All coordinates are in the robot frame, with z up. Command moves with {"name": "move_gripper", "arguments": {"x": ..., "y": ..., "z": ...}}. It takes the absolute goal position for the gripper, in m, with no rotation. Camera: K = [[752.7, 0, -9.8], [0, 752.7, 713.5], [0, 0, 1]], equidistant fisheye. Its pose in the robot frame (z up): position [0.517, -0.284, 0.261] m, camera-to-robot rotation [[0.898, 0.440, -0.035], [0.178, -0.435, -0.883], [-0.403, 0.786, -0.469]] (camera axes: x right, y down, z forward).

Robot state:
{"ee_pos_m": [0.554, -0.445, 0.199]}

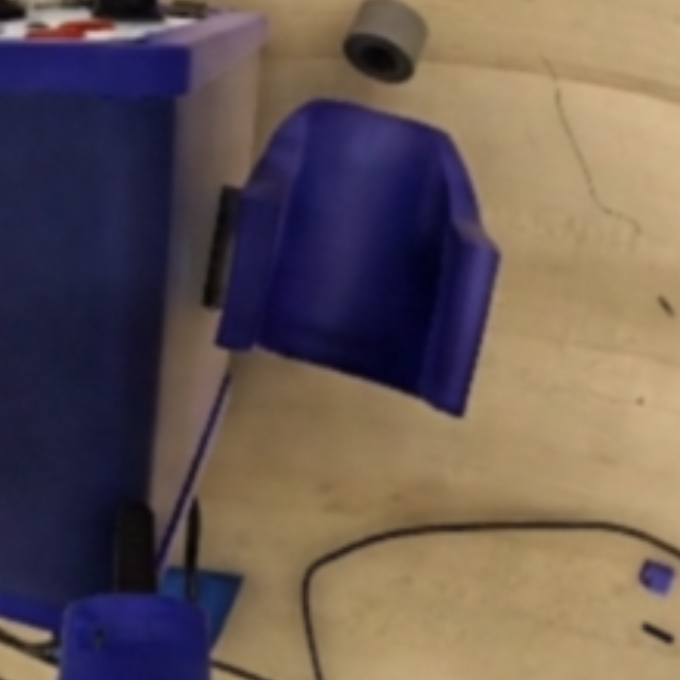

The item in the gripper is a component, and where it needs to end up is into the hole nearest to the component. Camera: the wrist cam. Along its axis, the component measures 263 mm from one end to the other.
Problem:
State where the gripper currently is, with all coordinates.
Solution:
[0.554, -0.445, 0.199]

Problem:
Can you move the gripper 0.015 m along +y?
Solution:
{"name": "move_gripper", "arguments": {"x": 0.554, "y": -0.430, "z": 0.199}}
